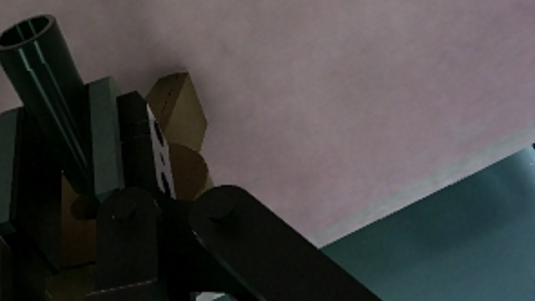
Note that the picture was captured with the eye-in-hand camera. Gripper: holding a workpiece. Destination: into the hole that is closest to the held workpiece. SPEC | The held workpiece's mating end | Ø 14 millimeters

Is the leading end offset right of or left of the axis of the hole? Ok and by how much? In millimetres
0 mm
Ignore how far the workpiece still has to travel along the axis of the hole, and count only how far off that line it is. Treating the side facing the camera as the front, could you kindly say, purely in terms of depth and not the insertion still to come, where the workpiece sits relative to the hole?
In front of it
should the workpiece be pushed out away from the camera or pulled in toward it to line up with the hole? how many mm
pushed out away from the camera, 14 mm
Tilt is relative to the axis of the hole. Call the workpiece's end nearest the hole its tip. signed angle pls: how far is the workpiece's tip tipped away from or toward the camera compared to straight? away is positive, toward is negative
+6°
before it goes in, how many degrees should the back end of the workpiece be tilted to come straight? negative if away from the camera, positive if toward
-6°
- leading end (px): (95, 179)
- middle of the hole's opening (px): (102, 198)
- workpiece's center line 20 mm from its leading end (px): (64, 115)
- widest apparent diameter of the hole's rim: 71 px
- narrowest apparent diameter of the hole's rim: 32 px
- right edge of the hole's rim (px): (135, 184)
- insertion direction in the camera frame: [0.38, 0.84, 0.39]
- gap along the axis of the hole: 13 mm
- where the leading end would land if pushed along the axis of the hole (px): (113, 220)
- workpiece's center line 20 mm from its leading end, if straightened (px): (64, 111)
